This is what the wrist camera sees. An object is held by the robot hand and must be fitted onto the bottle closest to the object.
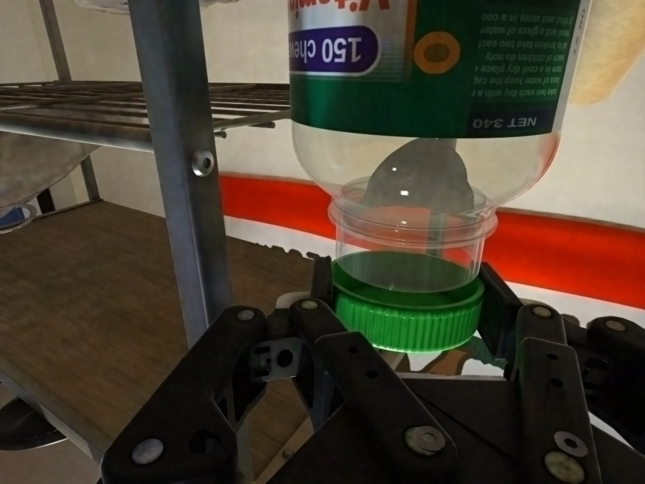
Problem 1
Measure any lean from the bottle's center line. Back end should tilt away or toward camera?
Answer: away
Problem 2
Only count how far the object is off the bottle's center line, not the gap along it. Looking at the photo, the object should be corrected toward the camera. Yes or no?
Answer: Yes
